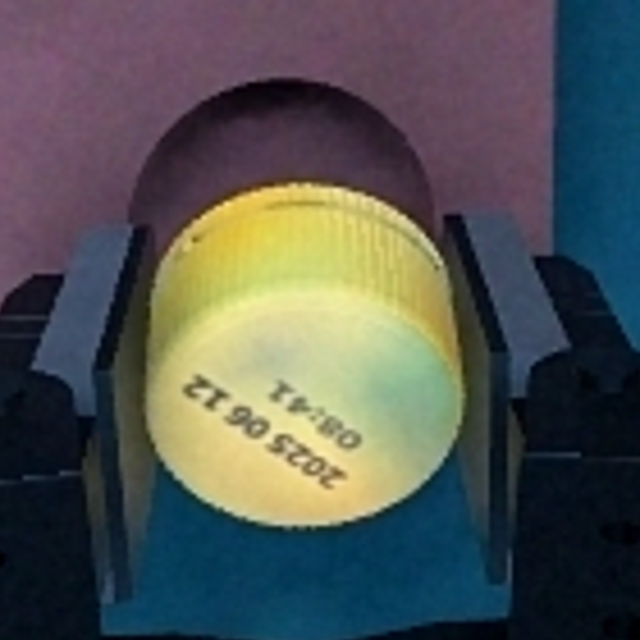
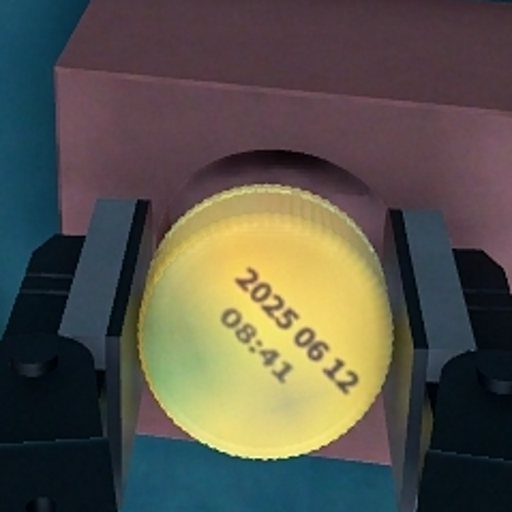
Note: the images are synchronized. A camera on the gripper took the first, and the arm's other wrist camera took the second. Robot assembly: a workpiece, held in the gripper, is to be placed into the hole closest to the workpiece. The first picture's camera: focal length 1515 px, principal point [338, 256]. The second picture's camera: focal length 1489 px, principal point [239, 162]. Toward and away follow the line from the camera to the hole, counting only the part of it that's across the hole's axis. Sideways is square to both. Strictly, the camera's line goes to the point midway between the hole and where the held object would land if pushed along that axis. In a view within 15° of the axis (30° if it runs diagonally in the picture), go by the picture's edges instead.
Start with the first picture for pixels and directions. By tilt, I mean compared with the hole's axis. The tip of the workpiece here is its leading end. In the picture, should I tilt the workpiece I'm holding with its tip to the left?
Yes

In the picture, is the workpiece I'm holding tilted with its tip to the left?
No

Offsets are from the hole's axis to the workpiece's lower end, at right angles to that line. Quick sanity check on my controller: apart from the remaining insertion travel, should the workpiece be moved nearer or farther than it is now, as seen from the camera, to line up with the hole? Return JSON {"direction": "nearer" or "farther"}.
{"direction": "nearer"}

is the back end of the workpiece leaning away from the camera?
yes

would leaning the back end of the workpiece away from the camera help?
no
